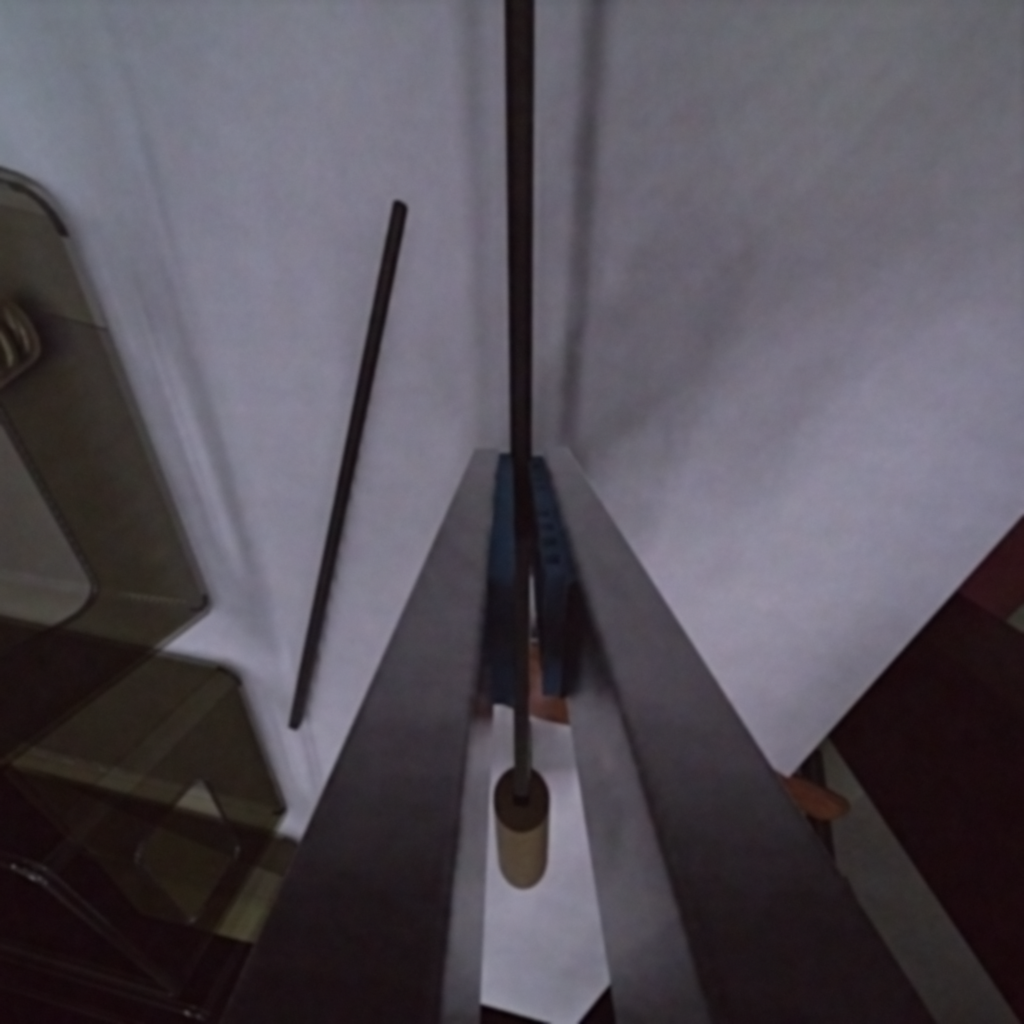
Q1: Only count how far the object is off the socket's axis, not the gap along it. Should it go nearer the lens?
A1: Yes
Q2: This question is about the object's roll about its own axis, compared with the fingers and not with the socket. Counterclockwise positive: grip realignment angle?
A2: +9°
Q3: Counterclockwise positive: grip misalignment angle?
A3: -9°
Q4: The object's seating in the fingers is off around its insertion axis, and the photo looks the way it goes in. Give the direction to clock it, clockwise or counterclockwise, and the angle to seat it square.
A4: counterclockwise, 9°
